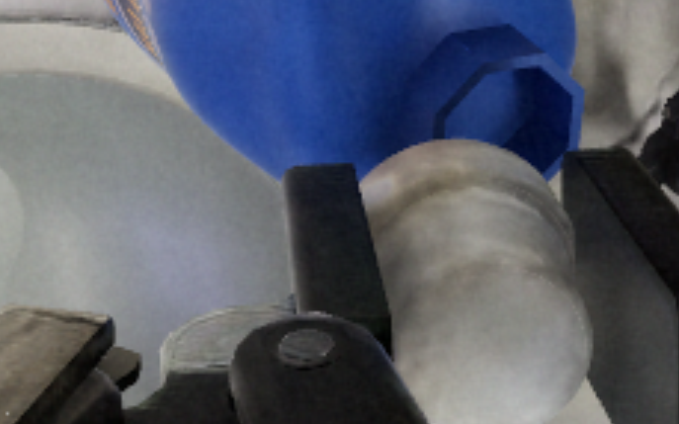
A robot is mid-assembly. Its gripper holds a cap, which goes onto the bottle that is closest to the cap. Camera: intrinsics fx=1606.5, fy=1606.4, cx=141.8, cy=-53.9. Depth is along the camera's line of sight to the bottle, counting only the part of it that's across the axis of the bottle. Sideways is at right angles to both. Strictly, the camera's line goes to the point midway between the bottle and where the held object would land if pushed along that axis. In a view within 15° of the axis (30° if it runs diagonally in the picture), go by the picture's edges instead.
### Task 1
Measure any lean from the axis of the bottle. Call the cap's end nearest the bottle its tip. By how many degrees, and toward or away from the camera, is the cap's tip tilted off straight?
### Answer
18.2 degrees, away from the camera.

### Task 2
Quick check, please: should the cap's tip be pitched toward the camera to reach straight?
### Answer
Yes

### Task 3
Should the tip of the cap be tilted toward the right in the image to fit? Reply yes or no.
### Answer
no

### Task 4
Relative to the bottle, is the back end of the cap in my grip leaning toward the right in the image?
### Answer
No
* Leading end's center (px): [449, 243]
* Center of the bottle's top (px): [509, 133]
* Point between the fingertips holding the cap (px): [456, 242]
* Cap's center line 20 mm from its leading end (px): [484, 333]
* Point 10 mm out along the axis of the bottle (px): [556, 178]
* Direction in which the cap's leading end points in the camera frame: [0.02, -0.25, 0.97]
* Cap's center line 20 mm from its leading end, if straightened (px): [545, 352]
